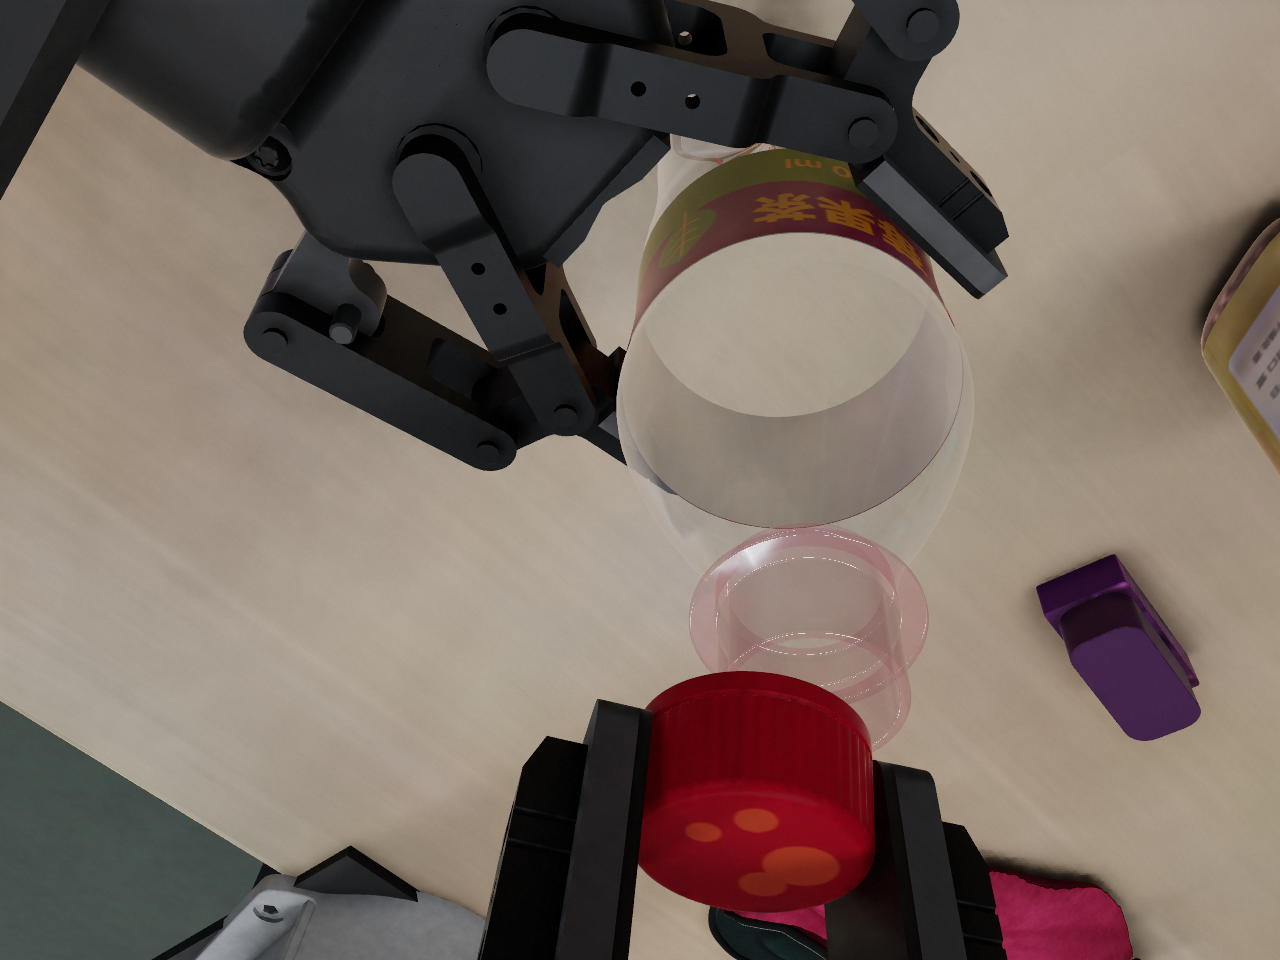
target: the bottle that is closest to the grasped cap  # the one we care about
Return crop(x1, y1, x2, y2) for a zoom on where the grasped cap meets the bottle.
crop(530, 450, 1040, 960)
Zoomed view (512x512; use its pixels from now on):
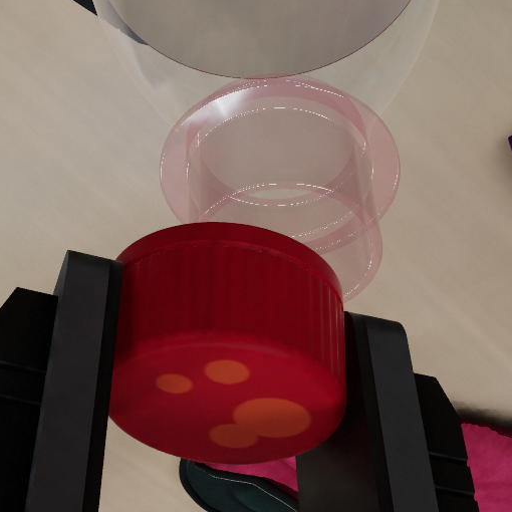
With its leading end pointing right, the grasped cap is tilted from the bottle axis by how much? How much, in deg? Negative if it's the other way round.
1.8
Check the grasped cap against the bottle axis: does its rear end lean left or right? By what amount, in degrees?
Left, 1.8°
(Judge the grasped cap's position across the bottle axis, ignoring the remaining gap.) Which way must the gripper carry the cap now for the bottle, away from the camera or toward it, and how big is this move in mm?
Toward the camera, 1.5 mm.
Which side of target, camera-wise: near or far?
Far.
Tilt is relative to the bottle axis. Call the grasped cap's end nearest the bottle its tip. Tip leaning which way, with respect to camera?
Toward the camera.
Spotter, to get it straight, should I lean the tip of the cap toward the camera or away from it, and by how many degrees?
Away from the camera, 6.8°
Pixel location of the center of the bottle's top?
[284, 254]
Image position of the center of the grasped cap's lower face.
[223, 293]
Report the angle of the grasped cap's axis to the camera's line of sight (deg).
55.6°
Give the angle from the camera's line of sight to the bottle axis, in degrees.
46.7°
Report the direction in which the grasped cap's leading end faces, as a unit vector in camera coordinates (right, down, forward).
[0.11, -0.67, 0.73]
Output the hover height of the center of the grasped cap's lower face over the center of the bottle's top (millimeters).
5.3 mm
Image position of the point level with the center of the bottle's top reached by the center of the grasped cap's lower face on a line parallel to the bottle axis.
[223, 262]
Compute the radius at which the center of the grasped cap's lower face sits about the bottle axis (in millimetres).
7.8 mm
